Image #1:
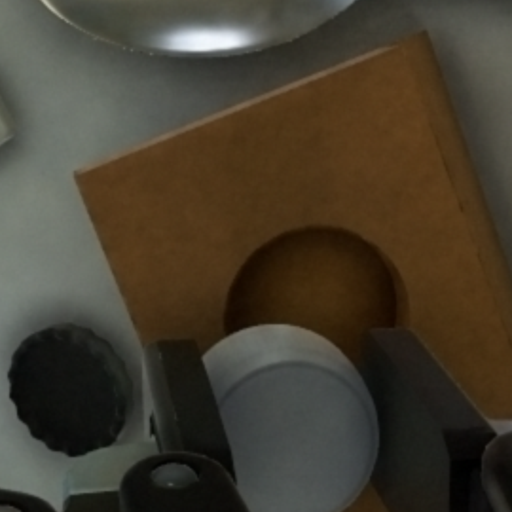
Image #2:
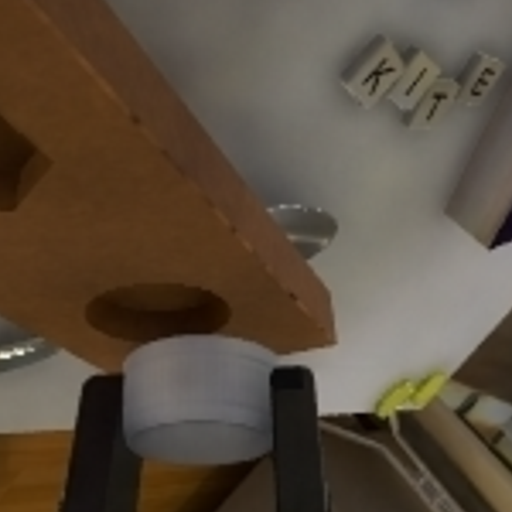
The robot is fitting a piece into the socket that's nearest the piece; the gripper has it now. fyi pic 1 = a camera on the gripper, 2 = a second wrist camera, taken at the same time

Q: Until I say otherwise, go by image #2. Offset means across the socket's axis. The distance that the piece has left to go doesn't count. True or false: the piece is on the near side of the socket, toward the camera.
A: True
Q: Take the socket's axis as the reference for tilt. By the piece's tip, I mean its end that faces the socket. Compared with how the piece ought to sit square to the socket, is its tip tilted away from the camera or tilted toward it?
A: Away from the camera
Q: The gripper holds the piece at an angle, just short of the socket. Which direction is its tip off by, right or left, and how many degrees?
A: Right, 2 degrees
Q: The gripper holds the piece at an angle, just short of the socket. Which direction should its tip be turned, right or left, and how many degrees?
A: Left, 2 degrees
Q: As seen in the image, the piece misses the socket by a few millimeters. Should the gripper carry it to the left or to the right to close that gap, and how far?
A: To the left, 8.6 mm
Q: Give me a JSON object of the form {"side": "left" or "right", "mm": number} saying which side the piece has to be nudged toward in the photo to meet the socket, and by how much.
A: {"side": "left", "mm": 8.6}
